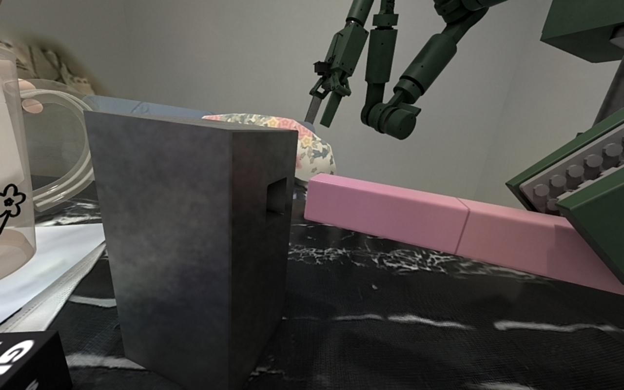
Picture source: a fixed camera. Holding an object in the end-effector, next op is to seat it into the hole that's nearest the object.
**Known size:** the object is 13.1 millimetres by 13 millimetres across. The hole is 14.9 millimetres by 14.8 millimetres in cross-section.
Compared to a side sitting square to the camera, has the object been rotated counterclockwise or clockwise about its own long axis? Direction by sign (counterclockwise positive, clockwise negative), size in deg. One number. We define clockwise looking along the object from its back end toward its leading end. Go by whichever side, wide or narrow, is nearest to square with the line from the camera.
16
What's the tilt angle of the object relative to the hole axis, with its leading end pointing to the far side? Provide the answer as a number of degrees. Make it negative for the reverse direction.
-1
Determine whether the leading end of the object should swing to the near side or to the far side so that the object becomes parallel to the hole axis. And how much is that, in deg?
1 degree to the far side
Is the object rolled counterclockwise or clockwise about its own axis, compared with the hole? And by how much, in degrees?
1 degree clockwise
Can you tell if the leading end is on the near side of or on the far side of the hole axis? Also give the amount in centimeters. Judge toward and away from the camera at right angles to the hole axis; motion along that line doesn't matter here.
0.10 cm to the near side
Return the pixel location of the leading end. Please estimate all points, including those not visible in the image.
[311, 194]
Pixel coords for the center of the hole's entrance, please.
[276, 201]
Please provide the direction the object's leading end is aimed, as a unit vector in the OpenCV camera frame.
[-0.95, -0.20, 0.25]
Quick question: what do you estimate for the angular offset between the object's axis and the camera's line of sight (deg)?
75
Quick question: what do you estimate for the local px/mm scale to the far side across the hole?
1.2
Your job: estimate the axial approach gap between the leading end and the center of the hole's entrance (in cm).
1.21
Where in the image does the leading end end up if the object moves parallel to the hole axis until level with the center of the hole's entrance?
[278, 187]
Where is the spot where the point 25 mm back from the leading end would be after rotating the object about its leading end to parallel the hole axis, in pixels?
[390, 210]
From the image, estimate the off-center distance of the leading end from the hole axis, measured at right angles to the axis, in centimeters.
0.48
